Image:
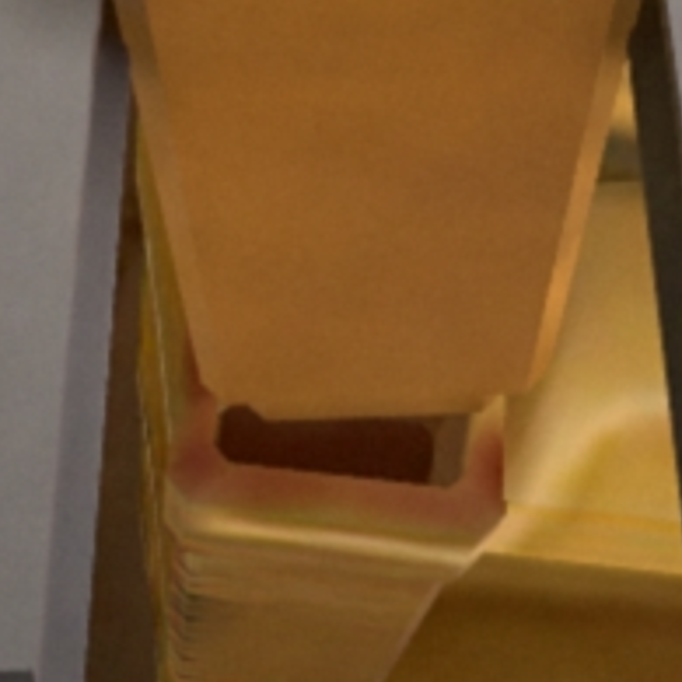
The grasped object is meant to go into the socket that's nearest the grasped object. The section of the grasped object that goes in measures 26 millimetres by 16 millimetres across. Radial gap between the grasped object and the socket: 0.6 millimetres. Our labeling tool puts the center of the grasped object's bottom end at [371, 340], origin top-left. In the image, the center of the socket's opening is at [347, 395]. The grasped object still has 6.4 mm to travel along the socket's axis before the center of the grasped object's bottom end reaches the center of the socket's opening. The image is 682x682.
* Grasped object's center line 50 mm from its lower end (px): [373, 187]
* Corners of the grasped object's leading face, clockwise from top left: [247, 270], [490, 261], [499, 411], [249, 421]
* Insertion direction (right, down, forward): [-0.10, 0.47, 0.88]
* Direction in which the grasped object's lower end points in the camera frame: [-0.02, 0.48, 0.88]
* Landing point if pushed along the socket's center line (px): [366, 355]
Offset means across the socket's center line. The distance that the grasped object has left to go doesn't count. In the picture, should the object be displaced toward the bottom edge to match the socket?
Yes
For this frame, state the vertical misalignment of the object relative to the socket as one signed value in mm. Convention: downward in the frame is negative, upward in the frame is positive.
+4.3 mm
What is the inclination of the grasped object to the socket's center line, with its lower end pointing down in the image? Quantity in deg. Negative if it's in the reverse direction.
0
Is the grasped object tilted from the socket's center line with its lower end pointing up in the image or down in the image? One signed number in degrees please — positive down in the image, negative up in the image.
0
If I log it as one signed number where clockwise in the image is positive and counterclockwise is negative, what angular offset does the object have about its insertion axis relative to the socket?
-8°
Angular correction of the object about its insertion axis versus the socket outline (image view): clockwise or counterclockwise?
clockwise
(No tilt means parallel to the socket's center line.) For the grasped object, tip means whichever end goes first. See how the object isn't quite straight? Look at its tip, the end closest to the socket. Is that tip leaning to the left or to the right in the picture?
Right
